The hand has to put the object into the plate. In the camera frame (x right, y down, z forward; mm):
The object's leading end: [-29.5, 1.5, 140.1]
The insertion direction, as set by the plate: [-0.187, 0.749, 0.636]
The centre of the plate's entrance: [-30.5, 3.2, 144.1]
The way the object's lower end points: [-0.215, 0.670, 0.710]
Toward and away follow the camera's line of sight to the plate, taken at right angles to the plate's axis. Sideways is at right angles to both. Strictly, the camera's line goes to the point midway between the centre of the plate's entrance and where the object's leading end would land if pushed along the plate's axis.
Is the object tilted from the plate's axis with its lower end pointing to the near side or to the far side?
Far side
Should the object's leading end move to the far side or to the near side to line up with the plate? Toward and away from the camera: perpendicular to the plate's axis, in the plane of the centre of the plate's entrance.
Far side
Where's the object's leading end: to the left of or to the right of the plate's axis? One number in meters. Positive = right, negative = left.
0.0001
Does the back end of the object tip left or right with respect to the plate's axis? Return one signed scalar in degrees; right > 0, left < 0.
1.0
